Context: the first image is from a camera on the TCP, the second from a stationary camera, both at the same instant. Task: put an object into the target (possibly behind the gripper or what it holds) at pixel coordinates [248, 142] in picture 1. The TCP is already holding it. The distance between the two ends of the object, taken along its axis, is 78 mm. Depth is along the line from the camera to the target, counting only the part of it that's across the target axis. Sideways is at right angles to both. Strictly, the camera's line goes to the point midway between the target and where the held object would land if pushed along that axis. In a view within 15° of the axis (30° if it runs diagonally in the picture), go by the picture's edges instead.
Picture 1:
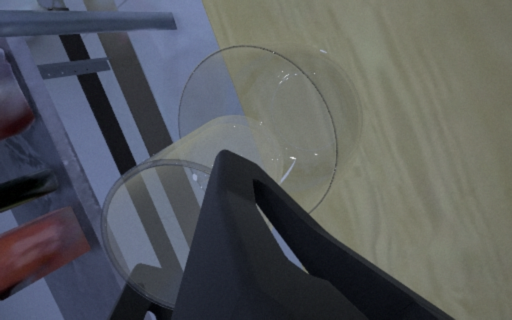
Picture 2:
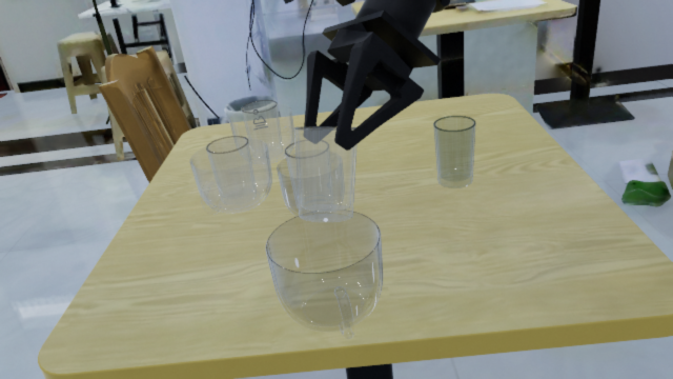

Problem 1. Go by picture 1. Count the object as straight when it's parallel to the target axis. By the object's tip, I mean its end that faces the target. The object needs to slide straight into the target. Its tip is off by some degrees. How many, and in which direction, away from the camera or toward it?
19 degrees, away from the camera.
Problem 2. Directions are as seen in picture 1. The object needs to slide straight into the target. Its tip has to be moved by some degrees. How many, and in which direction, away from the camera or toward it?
19 degrees, toward the camera.
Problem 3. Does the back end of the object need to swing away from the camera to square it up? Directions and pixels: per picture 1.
Yes
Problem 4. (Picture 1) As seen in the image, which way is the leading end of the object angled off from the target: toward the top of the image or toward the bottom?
top
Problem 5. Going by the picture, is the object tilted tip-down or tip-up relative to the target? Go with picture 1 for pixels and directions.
tip-up
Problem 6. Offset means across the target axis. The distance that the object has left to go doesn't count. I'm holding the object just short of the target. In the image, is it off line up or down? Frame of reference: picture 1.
down
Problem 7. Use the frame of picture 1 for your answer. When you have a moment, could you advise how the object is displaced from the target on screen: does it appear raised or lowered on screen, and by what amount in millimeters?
Lowered, 5.5 mm
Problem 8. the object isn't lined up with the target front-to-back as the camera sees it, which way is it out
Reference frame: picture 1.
forward, toward the camera
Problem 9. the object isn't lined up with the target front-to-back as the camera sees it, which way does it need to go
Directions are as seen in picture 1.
back, away from the camera
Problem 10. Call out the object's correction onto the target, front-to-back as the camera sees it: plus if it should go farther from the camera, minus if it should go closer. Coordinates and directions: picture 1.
+2.4 mm
